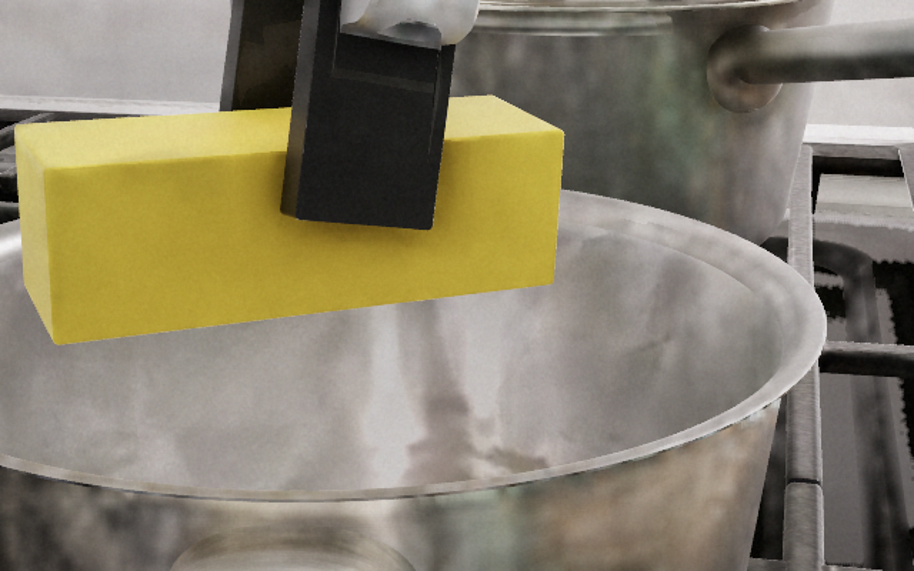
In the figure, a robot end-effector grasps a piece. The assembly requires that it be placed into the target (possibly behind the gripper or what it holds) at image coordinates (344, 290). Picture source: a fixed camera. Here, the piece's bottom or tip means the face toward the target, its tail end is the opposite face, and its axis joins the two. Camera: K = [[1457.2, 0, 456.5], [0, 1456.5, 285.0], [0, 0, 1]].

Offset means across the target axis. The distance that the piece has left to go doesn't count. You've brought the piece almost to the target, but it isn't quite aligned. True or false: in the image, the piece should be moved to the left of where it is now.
False
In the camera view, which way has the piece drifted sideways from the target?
To the left
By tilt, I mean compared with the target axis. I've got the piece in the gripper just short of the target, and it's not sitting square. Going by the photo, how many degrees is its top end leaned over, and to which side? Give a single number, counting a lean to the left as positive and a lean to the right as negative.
-2°
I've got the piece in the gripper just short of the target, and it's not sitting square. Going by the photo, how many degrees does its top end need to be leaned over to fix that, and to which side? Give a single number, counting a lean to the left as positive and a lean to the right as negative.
2°
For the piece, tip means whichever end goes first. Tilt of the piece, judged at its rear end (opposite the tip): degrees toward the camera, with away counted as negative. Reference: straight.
3°
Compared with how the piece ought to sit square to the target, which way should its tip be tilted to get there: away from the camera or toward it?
Toward it
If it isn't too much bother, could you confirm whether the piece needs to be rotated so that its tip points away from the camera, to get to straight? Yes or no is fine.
No
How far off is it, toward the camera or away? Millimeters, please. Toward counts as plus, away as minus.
+5.5 mm
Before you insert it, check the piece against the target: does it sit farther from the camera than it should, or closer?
Closer
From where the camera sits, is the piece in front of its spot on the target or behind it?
in front
